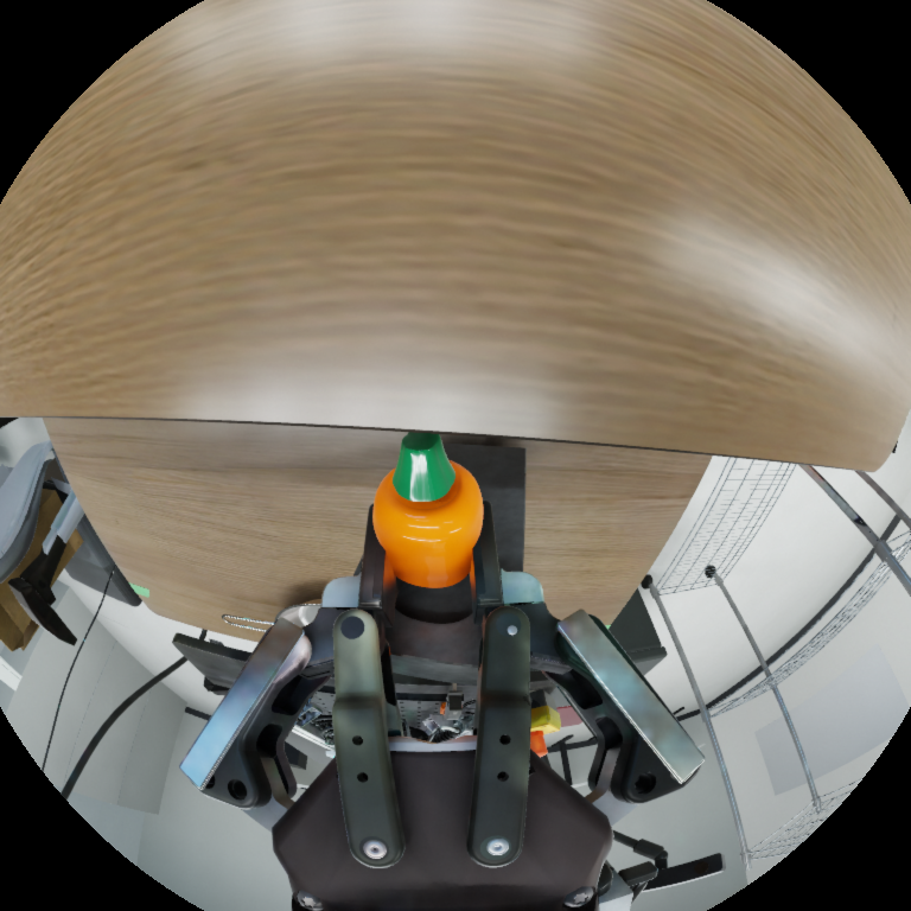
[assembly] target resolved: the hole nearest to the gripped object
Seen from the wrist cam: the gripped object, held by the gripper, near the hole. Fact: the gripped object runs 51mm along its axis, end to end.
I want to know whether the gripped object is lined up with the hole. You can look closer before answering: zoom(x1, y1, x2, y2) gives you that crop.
zoom(240, 380, 590, 730)
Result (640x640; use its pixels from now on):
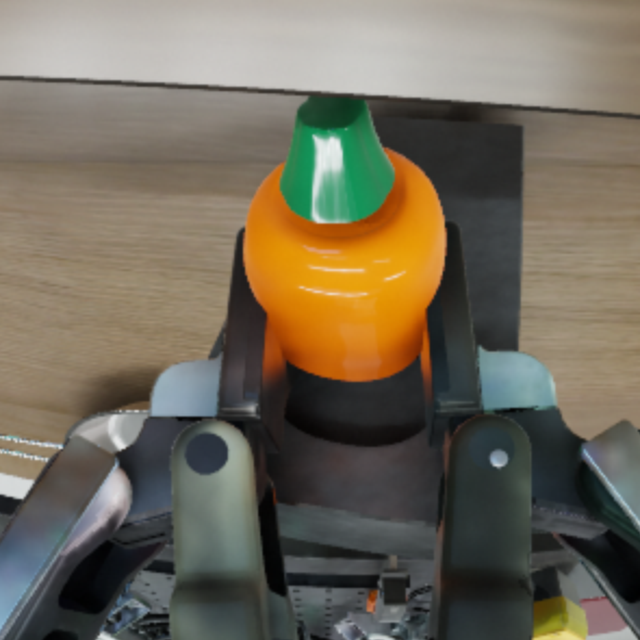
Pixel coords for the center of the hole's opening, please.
(361, 375)
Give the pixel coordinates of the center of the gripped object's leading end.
(351, 311)
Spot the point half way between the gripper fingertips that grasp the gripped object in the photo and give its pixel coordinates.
(349, 254)
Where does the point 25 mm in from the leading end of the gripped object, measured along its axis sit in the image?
(341, 234)
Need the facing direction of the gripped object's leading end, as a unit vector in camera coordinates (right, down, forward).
[0.01, 0.71, 0.70]
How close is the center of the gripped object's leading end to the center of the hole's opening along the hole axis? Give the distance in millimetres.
17.1 mm
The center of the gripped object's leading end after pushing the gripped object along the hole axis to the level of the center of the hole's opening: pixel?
(357, 364)
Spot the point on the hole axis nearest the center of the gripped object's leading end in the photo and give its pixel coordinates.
(354, 322)
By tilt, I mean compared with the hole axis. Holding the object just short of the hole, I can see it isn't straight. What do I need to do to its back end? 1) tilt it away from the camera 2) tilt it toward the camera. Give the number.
1
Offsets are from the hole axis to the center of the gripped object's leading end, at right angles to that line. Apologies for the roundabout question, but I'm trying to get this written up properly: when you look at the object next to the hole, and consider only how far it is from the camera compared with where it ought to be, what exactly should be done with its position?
Move it closer to the camera
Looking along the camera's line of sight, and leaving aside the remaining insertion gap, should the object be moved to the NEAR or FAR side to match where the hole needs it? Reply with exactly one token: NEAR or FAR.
NEAR
